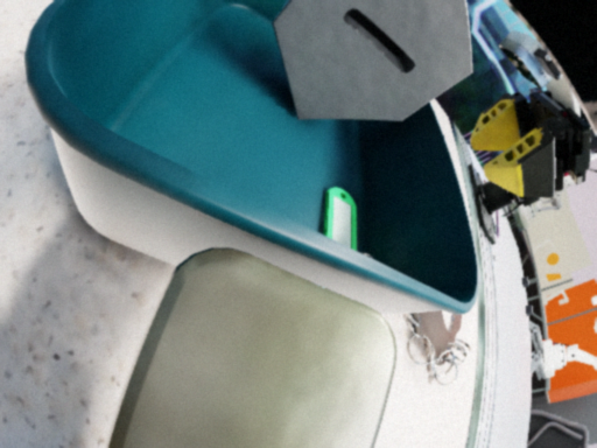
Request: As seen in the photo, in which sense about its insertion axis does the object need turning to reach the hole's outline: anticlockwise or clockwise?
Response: clockwise
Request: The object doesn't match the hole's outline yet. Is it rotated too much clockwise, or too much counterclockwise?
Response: It's rotated too much counterclockwise.
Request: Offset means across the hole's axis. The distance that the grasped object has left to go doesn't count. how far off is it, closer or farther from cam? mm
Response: closer, 10.6 mm
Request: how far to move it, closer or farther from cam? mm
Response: farther, 10.6 mm
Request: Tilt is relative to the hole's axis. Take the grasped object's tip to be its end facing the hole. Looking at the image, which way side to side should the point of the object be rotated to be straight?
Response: Left
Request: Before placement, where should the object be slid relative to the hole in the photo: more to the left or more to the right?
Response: It should be slid more to the right.
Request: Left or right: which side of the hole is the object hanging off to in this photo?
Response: left
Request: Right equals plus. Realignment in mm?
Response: 25.1 mm
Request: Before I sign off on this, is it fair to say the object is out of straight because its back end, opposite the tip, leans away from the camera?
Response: No
